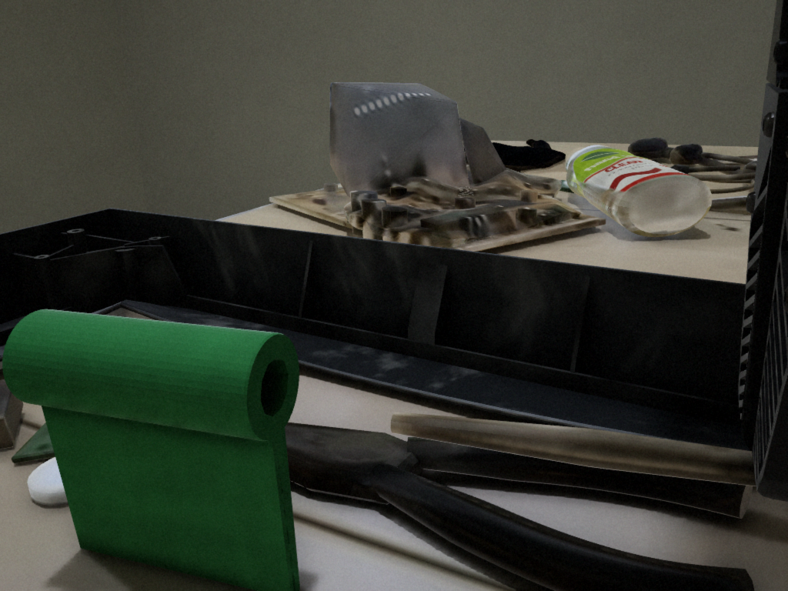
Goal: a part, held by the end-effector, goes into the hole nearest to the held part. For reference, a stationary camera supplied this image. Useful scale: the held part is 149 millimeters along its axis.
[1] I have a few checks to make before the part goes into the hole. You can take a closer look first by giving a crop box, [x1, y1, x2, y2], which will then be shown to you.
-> [210, 231, 570, 591]
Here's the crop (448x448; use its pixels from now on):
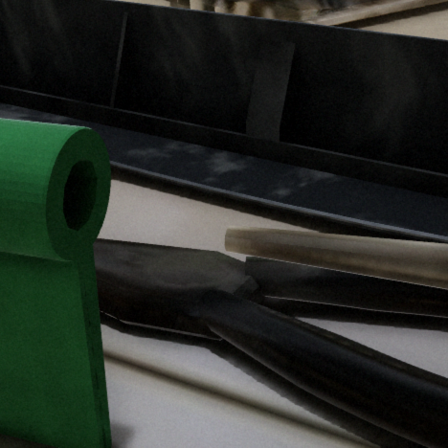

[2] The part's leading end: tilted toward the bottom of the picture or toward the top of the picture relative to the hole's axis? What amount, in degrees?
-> Down, 1°

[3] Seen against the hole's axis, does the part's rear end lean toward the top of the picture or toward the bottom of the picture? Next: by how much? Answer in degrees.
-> Up, 1°

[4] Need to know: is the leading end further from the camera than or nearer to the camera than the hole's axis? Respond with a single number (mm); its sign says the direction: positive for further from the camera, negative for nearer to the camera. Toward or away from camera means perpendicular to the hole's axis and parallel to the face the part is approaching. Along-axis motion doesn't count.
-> 2

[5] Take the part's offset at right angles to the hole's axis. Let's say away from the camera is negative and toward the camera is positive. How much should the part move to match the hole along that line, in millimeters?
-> +2 mm

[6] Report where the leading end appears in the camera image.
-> (229, 238)

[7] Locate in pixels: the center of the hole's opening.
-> (80, 194)

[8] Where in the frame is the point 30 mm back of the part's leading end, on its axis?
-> (424, 263)

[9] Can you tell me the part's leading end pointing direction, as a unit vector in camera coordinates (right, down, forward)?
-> [-0.93, -0.06, 0.36]

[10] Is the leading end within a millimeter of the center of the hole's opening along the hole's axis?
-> No

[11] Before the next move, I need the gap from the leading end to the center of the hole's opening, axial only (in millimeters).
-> 26 mm

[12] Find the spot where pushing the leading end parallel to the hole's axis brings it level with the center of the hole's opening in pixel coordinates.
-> (82, 217)

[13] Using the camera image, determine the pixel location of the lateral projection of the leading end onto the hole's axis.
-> (228, 213)
